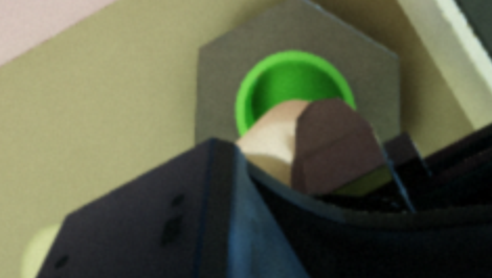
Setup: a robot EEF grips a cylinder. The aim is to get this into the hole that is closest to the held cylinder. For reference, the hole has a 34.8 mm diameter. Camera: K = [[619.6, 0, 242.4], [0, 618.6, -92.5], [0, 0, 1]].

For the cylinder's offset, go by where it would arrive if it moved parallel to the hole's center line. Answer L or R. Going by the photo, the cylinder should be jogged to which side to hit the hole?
L

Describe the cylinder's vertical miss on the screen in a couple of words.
Too far down

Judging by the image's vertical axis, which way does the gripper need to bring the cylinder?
Up

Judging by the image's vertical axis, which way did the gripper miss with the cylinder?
Down
